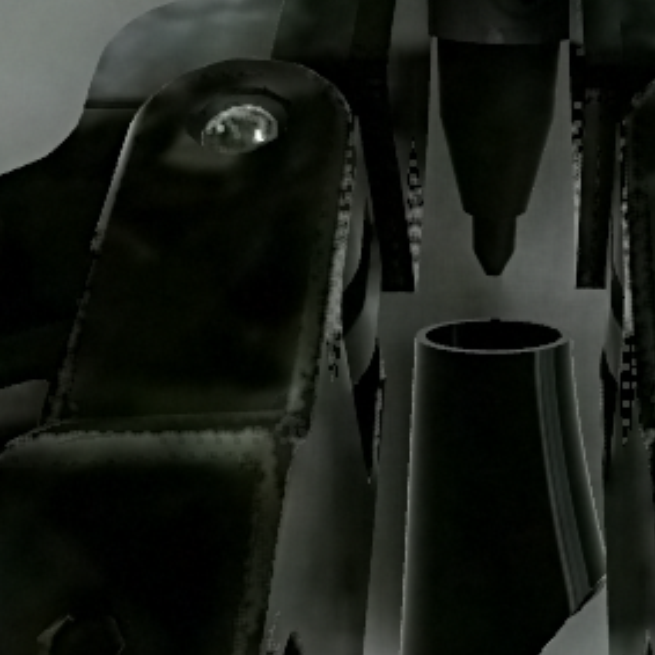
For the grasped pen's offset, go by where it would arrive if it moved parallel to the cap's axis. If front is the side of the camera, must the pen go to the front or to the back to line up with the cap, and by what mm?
To the back, 7.5 mm.
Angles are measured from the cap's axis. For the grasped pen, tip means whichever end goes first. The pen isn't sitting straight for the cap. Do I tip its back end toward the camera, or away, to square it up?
Away
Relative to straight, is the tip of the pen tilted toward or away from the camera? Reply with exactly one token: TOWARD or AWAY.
AWAY
